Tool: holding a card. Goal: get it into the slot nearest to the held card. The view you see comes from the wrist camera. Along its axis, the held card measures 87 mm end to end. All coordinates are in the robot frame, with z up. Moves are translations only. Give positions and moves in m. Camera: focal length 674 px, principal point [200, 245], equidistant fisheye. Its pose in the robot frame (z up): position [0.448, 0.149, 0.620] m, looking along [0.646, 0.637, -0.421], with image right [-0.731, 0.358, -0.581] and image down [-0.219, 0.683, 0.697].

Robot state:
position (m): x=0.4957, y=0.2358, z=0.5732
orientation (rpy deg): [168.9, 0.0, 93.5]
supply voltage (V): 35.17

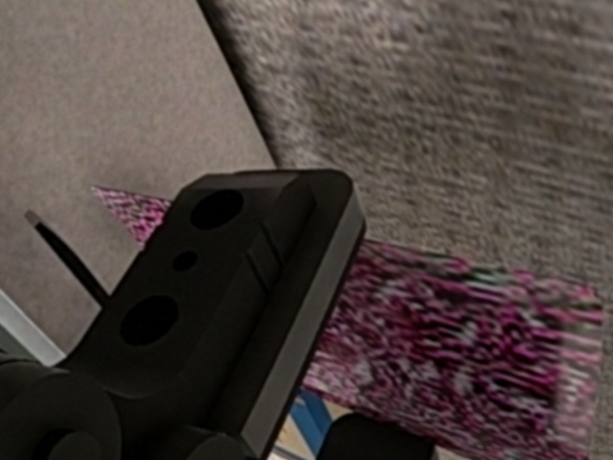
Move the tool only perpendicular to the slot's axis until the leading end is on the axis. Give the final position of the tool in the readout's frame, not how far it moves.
x=0.4957, y=0.2407, z=0.5821
